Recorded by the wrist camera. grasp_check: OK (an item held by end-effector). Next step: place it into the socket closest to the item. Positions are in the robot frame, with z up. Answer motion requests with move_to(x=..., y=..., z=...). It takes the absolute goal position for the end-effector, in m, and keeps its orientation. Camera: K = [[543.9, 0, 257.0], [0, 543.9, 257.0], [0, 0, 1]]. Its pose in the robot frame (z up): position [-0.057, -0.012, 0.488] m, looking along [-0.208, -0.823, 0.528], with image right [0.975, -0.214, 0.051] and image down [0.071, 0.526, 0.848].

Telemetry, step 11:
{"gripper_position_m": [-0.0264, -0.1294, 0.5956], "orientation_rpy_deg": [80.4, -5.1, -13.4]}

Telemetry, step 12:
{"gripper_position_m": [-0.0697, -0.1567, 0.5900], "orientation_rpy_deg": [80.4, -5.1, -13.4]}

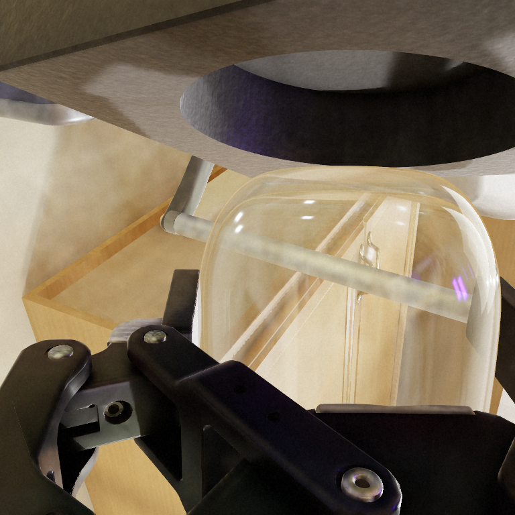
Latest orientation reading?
[80.4, -5.1, -13.4]
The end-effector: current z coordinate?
0.5900
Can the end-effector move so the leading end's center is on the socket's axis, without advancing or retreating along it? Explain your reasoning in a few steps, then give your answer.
Now at [-0.0697, -0.1567, 0.5900]
Move by [0.0021, 0.0187, -0.0135]
x: -0.0697 + 0.0021 = -0.0676
y: -0.1567 + 0.0187 = -0.1380
z: 0.5900 - 0.0135 = 0.5765
=> move_to(x=-0.0676, y=-0.1380, z=0.5765)
